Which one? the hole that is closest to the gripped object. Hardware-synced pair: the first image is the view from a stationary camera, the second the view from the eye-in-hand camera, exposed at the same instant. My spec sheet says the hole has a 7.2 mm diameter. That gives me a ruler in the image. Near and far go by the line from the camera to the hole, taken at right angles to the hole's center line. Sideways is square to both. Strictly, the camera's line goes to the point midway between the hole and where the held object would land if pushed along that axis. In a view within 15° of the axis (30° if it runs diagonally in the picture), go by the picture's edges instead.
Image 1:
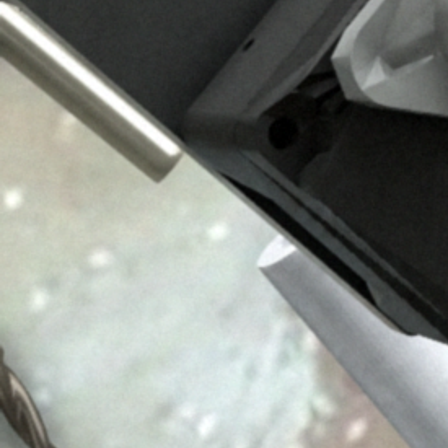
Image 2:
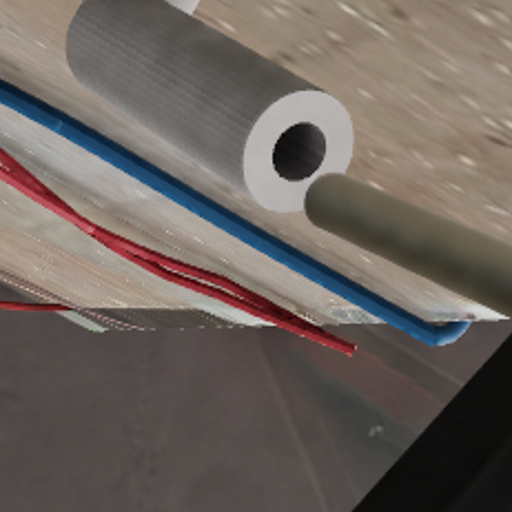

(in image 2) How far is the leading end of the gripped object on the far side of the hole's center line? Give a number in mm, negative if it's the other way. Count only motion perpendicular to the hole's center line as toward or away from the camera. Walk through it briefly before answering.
Image 2: leading end at [330, 200], hole at [299, 152]
Image 1: leading end at [171, 166], hole at [298, 232]
Let g be the gap along the axis, d the offset away from image 2's camera, and s the offset downward in image 2
s ≈ 2.7 mm
In image 2 it looks 5.3 mm out along the axis: 0.63 g + 0.78 d - 0.01 s = 5.3
In image 1 it looks 17.6 mm out along the axis: 0.98 g + 0.06 d - 0.21 s = 17.6
Solving: g = 19.1 mm, d = -8.6 mm
So: -8.6

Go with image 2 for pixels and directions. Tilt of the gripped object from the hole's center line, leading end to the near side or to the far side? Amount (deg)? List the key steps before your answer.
Leading end at [330, 200]
30 mm back along its center line: [487, 270]
If it were straight, that would be at [509, 314]
The difference has a component of 37.9 px to the near side
At about 7.47 px/mm, that's 37.9 / 7.47 = 5.1 mm
Its back end leans asin(5.1 / 30) = 10° that way, so its leading end points to the far side
So: far side, 10°

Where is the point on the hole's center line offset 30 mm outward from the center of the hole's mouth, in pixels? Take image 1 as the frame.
[159, 65]

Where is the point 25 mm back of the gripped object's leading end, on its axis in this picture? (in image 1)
[20, 42]

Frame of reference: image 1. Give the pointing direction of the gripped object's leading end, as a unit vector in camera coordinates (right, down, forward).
[0.72, 0.60, 0.34]

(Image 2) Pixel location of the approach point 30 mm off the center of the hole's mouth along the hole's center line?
[456, 248]

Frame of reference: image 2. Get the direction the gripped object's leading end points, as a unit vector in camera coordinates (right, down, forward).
[-0.59, -0.26, 0.77]

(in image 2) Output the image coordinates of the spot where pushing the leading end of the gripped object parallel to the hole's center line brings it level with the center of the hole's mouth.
[234, 140]

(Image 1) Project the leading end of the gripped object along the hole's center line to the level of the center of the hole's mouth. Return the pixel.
[261, 272]
